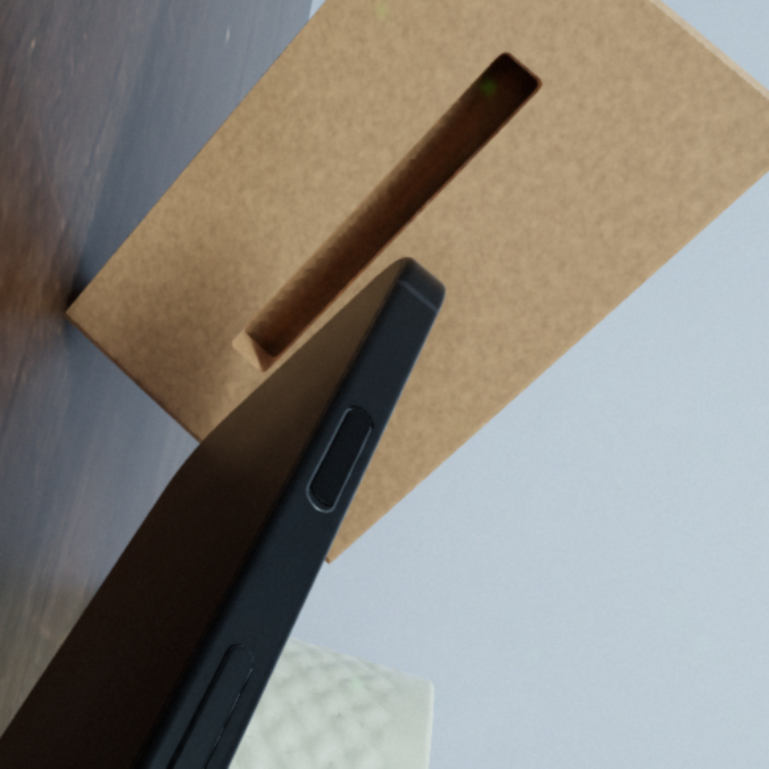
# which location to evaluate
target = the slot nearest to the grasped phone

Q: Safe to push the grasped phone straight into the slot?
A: No. Swing the grasped phone's tail end 10° right and 21° up in the image, pivoting on its leading end. Shift the grasped phone 9 mm right and 24 mm up in the image. Then push it straight in.
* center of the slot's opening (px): [375, 223]
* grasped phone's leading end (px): [307, 368]
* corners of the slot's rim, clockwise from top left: [505, 48], [545, 83], [263, 374], [229, 343]
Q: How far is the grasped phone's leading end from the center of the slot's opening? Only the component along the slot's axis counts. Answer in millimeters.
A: Can't tell exactly when looking along the axis: about 1 to 23 mm. A side view would settle it.
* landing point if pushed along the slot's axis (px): [322, 343]
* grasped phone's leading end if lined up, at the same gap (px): [366, 237]
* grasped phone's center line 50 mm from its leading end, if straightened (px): [254, 460]
